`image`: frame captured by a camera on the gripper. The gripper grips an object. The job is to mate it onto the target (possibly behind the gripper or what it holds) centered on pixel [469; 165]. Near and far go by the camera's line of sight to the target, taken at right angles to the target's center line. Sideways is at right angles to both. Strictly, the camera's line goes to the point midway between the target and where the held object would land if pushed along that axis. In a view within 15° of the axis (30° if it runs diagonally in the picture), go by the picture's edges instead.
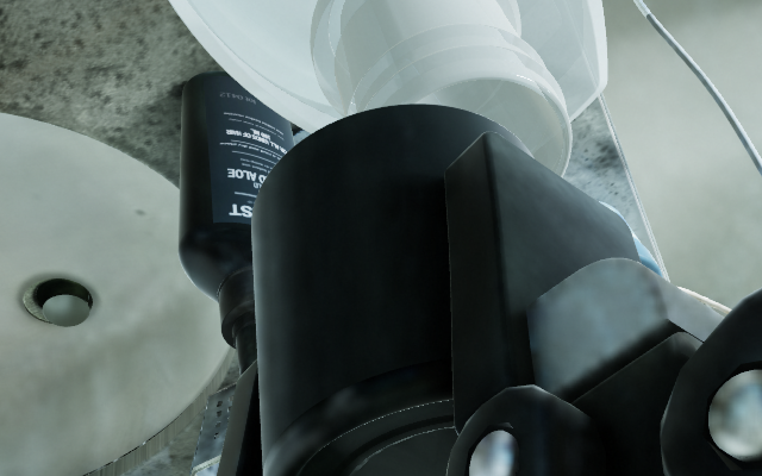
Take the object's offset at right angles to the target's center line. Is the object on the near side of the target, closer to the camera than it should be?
Yes

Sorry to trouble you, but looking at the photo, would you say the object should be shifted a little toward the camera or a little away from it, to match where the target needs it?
away

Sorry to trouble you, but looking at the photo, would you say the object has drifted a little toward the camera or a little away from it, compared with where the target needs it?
toward

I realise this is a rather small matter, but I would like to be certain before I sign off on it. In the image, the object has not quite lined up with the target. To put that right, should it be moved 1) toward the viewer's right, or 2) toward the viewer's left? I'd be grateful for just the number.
1

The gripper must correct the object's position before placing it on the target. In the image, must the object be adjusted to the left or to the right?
To the right

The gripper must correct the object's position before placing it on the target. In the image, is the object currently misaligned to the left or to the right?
To the left

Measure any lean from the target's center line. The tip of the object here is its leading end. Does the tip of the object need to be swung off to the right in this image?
No.

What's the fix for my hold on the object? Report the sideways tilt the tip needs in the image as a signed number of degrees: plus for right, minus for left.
-5°

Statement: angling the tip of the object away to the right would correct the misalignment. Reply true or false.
false

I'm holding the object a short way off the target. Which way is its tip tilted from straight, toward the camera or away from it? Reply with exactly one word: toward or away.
toward

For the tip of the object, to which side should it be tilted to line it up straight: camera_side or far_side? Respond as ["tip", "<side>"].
["tip", "far_side"]

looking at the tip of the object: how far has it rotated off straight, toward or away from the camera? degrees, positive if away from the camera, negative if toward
-4°
